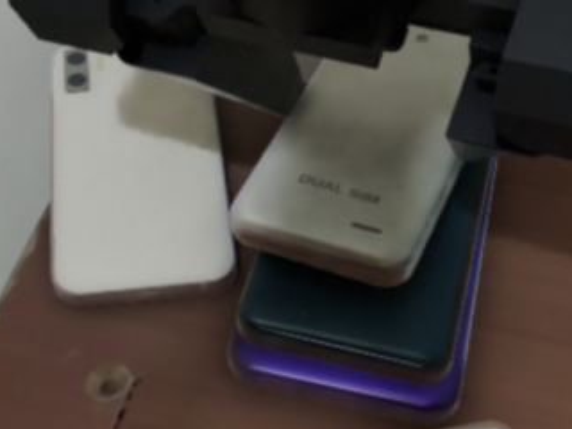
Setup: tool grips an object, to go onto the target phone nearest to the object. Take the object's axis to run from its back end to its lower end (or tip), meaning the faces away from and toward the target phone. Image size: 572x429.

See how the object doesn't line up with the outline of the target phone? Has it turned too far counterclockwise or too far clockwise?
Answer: clockwise
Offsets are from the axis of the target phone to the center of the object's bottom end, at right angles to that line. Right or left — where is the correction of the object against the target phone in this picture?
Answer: Right
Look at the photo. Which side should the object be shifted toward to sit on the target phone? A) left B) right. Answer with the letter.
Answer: B
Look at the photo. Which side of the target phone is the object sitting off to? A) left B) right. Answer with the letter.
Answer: A
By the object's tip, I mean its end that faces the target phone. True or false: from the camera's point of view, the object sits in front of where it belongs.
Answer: False
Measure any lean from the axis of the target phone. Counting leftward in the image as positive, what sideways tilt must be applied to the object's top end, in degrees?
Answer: -5°
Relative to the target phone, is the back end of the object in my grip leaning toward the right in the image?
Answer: No
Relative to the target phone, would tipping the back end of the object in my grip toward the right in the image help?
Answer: Yes
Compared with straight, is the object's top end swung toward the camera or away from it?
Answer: The top end is swung away from the camera.
